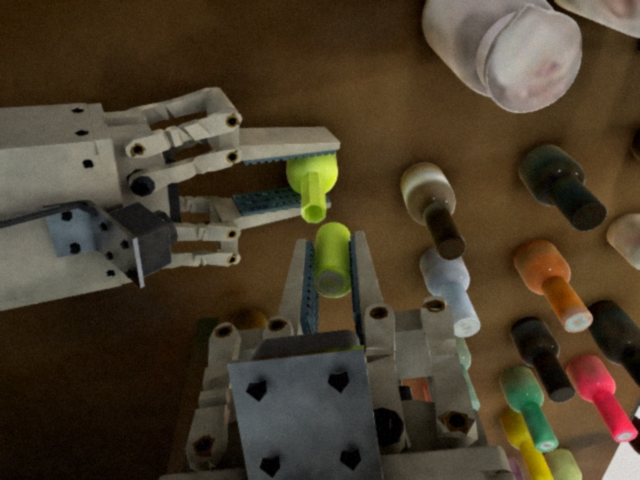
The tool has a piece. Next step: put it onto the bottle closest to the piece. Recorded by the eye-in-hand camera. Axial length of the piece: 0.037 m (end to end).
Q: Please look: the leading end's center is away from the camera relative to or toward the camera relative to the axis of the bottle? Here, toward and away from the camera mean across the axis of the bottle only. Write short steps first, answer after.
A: Leading end at [333, 236], bottle at [313, 213]
Gap along the axis ≈ 14.2 mm
Pushed straight on, it lands at [331, 220]
Its miss has a component of 8.7 px away from the camera
Scale that way ≈ 1.66 px/mm
Offset = 8.7 / 1.66 = 5.2 mm
Answer: Away

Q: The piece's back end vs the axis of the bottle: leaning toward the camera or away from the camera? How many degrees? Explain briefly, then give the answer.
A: If it were straight, the piece would be seen about 35° from end-on
It's seen about 32° from end-on
Its back end leans 35 - 32 = 3° toward the camera, so its leading end points away from the camera
Answer: Toward, 3 degrees

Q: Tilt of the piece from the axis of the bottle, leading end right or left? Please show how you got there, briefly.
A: Leading end at [333, 236]
30 mm back along its center line: [333, 273]
If it were straight, that would be at [337, 276]
The difference has a component of 3.9 px left
At about 2.32 px/mm, that's 3.9 / 2.32 = 1.7 mm
Its back end leans asin(1.7 / 30) = 3° that way, so its leading end points right
Answer: Right

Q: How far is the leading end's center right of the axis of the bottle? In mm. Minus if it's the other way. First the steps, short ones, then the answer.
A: Leading end at [333, 236], bottle at [313, 213]
Gap along the axis ≈ 14.2 mm
Pushed straight on, it lands at [331, 220]
Its miss has a component of 17.0 px right
Scale that way ≈ 1.98 px/mm
Offset = 17.0 / 1.98 = 8.6 mm
Answer: 8.6
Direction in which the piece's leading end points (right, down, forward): [0.02, -0.54, 0.84]
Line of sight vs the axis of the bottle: 32 degrees
